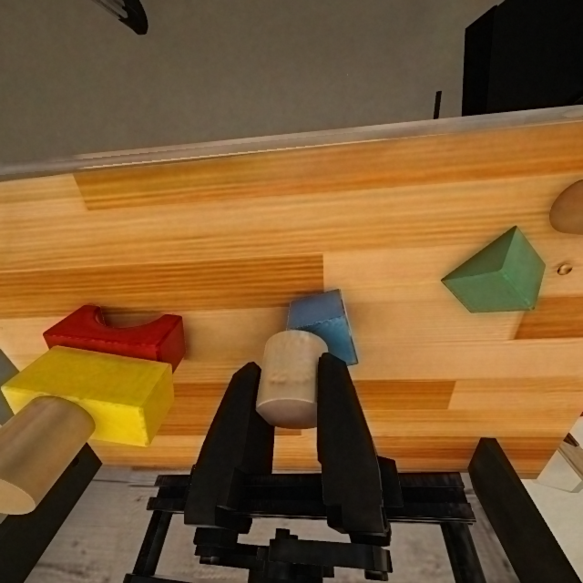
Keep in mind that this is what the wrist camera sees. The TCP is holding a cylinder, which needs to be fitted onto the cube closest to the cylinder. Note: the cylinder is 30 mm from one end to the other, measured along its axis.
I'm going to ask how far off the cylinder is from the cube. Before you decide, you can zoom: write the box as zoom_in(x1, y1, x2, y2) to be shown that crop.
zoom_in(160, 260, 400, 500)
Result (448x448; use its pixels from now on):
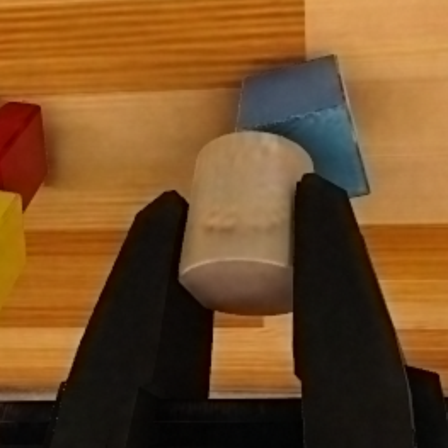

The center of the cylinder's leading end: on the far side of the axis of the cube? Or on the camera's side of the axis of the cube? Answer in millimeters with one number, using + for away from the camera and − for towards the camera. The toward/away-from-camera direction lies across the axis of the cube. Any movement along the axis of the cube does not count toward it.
-3.5

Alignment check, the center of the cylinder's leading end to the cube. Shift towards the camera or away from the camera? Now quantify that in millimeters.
away, 3.5 mm

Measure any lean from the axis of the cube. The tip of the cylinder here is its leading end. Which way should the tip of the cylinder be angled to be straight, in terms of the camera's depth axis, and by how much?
Away from the camera, 15°
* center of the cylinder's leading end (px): x=254, y=166
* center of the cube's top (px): x=305, y=164
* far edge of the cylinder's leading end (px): x=257, y=197
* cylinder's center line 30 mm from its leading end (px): x=247, y=289
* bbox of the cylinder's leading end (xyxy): [196, 129, 312, 197]
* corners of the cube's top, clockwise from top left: x=233, y=131, x=347, y=104, x=373, y=195, x=268, y=216
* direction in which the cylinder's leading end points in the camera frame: [0.06, -0.68, 0.73]
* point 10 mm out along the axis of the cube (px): x=307, y=191
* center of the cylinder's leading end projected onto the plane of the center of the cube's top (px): x=255, y=153
